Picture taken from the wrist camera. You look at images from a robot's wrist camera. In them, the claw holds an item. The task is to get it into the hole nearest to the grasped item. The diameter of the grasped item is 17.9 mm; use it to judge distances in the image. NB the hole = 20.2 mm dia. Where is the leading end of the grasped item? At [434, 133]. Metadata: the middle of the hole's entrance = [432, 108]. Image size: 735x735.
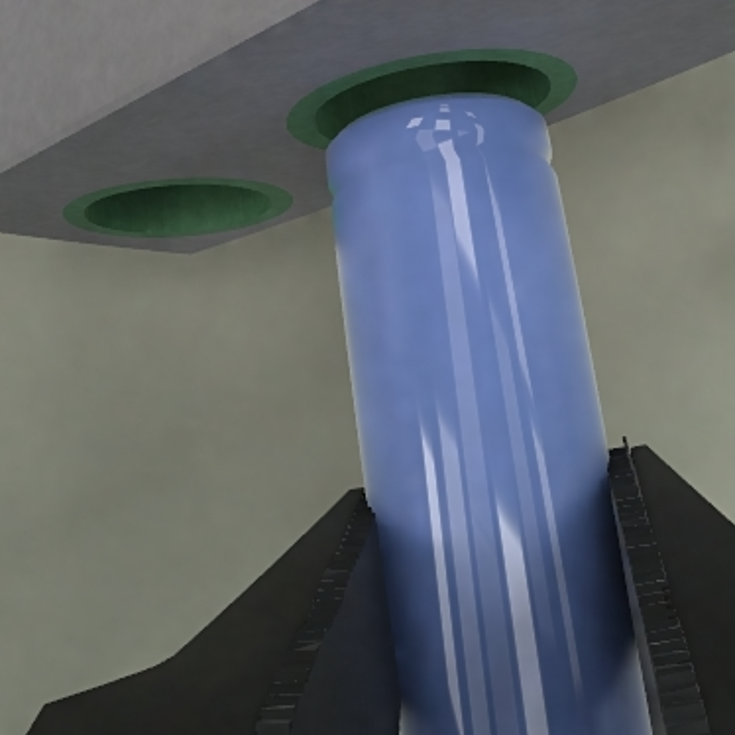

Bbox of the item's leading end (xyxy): [324, 87, 543, 170]
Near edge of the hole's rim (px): [426, 65]
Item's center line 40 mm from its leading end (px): [511, 635]
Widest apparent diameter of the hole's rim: 239 px
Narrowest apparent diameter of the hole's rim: 78 px
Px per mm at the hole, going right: 11.9
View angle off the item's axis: 70°
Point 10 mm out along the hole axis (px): [452, 223]
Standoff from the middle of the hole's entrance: 3 mm
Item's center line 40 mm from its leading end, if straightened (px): [515, 630]
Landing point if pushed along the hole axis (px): [428, 99]
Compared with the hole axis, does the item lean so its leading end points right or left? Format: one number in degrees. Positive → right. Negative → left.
0
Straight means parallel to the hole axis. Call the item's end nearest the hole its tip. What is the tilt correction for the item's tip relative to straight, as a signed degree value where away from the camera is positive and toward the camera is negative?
-3°
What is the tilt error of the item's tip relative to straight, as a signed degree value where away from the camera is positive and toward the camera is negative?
+3°
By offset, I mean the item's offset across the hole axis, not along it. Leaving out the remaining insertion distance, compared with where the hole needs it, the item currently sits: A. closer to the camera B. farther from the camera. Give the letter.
A
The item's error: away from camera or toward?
Toward the camera.
